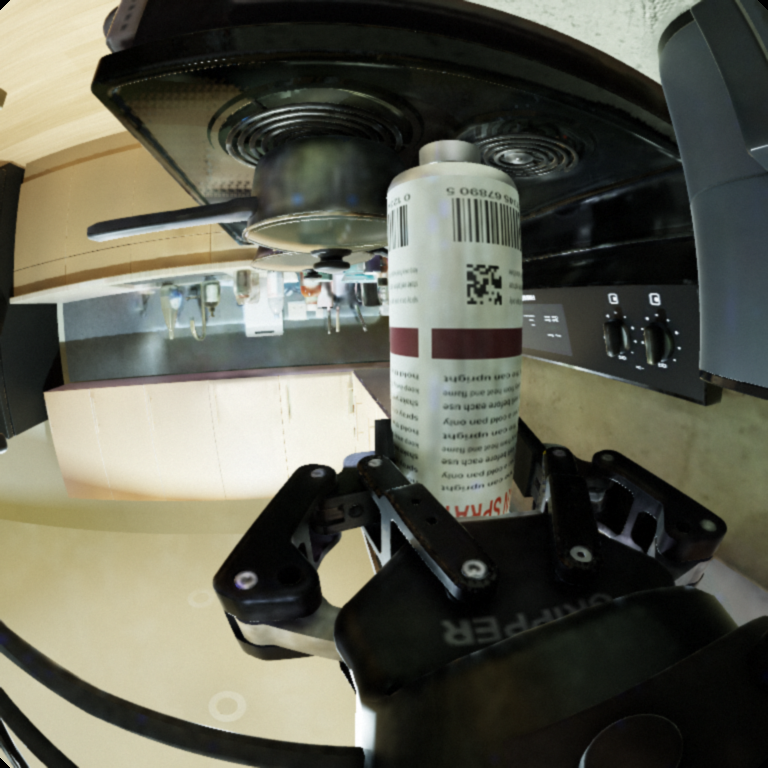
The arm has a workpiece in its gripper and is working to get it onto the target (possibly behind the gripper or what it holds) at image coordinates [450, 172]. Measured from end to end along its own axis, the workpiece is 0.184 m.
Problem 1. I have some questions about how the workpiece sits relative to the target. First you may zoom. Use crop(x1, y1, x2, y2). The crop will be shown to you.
crop(290, 120, 640, 470)
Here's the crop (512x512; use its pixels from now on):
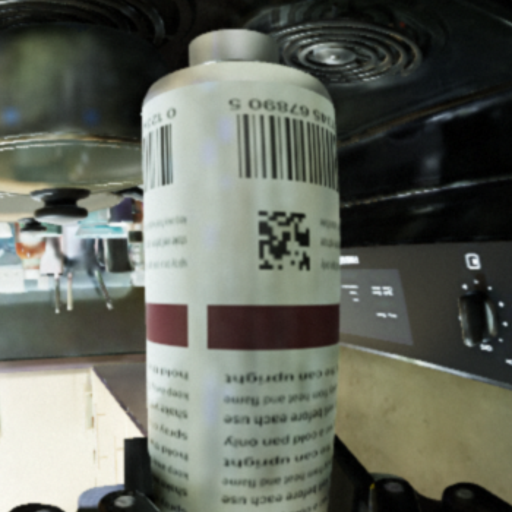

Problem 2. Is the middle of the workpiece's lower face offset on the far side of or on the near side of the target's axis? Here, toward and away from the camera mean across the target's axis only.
Near side

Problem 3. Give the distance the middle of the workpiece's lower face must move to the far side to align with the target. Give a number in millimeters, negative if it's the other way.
4
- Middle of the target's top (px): [235, 76]
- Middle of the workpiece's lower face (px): [237, 93]
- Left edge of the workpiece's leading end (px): [147, 97]
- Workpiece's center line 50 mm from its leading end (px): [242, 268]
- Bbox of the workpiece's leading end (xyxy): [146, 59, 327, 118]
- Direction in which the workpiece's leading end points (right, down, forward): [-0.02, -0.98, -0.19]
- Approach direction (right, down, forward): [-0.02, -0.98, -0.20]
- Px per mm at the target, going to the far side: 1.2
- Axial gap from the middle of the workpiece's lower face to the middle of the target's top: 7 mm
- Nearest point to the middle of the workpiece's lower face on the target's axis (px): [236, 98]
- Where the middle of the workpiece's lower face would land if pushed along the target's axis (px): [235, 71]
